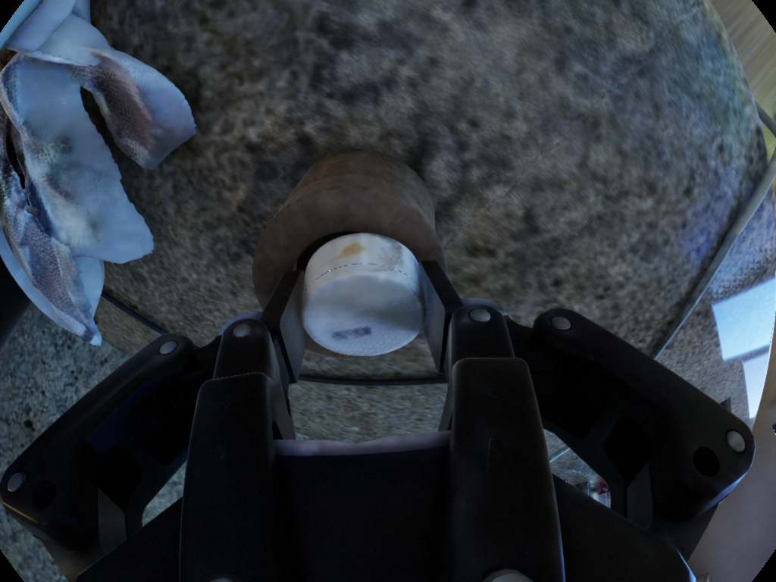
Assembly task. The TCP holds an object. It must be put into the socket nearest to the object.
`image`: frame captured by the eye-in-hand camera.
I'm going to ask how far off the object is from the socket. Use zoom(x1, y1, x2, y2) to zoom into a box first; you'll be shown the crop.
zoom(260, 210, 510, 460)
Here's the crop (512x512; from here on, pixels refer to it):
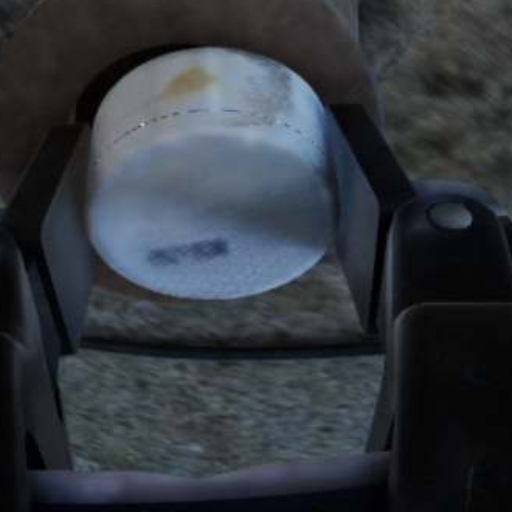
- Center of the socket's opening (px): (182, 156)
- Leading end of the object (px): (210, 144)
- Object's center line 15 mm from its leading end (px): (212, 209)
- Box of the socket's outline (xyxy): [64, 44, 301, 249]
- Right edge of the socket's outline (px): (300, 158)
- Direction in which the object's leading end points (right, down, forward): [-0.07, -0.70, 0.71]
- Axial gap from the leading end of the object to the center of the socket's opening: 4.9 mm
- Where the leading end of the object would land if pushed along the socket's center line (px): (210, 131)
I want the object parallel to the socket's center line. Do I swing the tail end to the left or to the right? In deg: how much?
Left, 1 degree
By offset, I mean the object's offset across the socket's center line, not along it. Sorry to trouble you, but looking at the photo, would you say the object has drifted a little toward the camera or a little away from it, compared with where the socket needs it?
toward
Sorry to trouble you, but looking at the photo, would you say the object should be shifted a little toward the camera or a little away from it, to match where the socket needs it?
away
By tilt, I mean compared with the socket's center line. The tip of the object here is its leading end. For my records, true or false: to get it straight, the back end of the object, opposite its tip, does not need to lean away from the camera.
True
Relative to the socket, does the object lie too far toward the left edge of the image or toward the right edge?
It lies too far toward the right edge.
